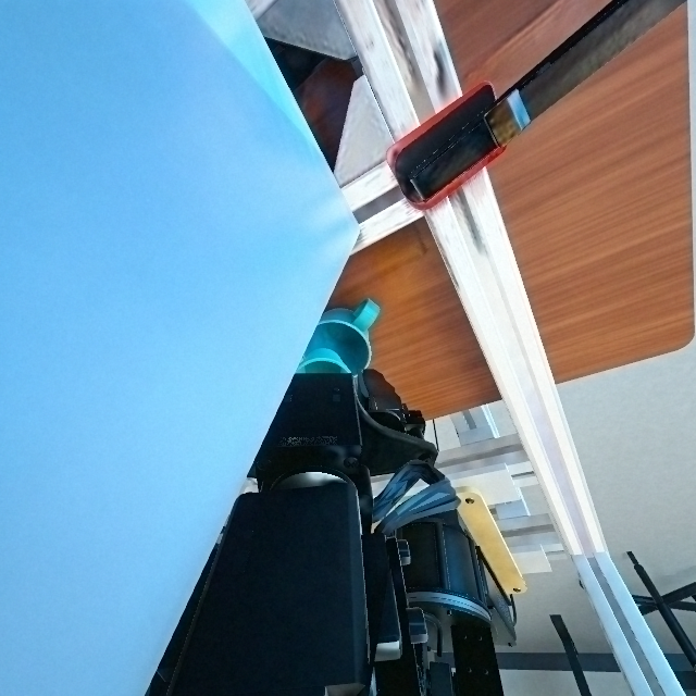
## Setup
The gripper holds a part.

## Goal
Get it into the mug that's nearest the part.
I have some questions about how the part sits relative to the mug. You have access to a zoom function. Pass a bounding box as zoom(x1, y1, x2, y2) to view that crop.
zoom(250, 270, 400, 420)
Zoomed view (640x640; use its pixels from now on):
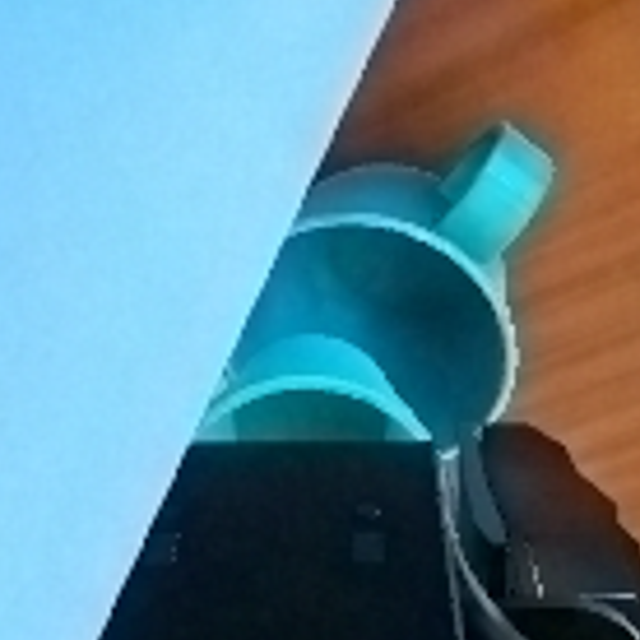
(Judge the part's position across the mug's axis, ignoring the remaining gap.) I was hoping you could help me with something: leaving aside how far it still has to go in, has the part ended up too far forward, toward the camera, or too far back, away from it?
back
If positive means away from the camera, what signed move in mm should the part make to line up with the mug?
-2 mm
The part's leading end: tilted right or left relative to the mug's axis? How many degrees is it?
Left, 5°
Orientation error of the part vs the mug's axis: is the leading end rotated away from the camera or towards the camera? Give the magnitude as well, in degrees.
Away, 21°
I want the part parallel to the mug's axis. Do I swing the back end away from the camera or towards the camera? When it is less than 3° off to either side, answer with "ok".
Away
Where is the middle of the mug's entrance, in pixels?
[362, 353]
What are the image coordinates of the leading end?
[311, 415]
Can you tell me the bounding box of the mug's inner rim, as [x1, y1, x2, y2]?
[223, 224, 505, 467]
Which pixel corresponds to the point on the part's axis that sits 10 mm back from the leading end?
[310, 432]
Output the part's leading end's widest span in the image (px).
169 px
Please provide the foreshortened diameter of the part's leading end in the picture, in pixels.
161 px
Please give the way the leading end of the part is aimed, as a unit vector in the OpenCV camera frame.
[-0.07, -0.22, 0.97]
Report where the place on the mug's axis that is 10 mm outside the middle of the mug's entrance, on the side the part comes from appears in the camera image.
[353, 382]
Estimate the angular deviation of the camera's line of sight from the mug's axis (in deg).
34°
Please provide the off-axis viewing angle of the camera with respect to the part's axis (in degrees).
16°
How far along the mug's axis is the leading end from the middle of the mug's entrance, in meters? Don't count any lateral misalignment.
0.020 m
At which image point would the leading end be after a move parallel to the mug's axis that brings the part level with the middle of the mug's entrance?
[332, 354]
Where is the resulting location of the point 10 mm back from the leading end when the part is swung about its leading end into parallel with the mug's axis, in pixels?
[299, 449]
